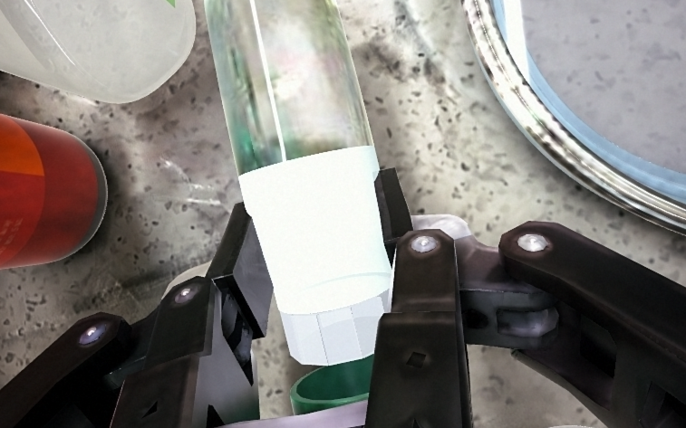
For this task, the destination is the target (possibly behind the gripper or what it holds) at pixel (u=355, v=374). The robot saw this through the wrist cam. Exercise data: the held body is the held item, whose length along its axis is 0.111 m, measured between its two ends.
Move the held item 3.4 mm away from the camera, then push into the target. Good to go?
Not yet. Tilt the held item's rear end 9° away from the camera, pivoting on its leading end. Then make that move, and push it straight in.
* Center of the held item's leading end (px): (348, 336)
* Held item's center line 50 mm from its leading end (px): (310, 179)
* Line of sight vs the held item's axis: 70°
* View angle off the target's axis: 74°
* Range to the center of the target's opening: 13.8 cm
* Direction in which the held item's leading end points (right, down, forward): [0.23, 0.97, 0.04]
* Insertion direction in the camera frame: [0.23, 0.97, -0.11]
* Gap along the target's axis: 12.5 mm
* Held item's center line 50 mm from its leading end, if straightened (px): (311, 181)
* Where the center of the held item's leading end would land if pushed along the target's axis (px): (357, 377)
